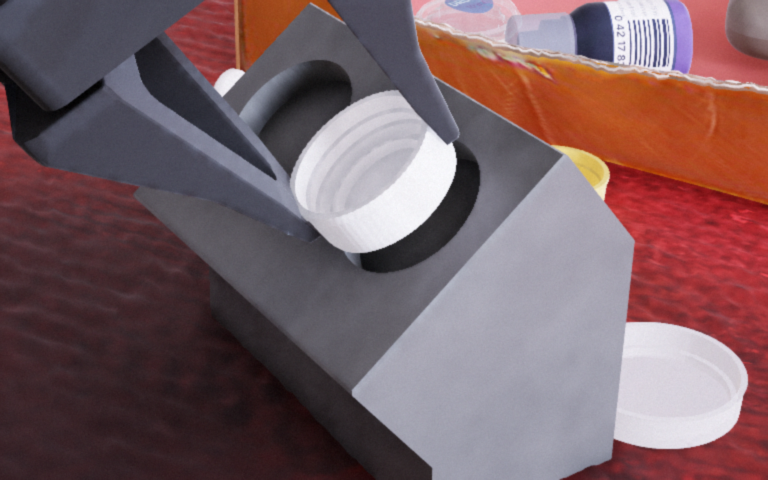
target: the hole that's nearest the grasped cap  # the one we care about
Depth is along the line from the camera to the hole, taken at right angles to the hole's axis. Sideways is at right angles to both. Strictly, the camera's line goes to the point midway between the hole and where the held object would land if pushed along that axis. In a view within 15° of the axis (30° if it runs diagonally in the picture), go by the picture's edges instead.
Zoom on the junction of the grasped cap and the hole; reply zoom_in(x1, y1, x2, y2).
zoom_in(290, 30, 600, 340)
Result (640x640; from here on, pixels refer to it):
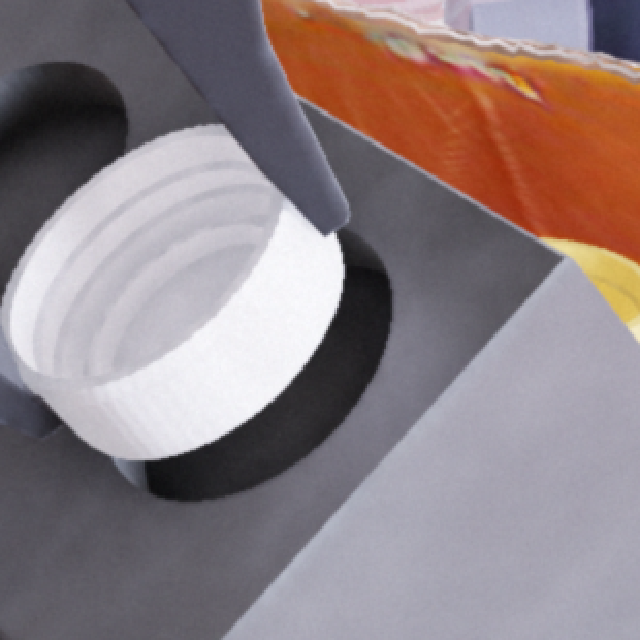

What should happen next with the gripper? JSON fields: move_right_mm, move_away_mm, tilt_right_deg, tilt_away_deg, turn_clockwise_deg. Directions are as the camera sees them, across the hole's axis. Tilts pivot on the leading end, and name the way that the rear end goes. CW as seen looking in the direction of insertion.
{"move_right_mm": 1.1, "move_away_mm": -2.4, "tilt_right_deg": -1, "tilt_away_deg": -6, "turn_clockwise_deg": 0}

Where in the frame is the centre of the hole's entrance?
(244, 358)

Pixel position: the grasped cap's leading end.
(212, 339)

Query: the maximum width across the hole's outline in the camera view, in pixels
337 px

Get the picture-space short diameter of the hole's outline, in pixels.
220 px

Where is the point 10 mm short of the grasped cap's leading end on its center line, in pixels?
(158, 277)

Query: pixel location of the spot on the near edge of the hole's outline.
(322, 442)

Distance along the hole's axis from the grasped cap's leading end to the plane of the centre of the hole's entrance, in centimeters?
0.28 cm

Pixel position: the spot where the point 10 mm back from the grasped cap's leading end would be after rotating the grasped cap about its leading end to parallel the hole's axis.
(161, 283)
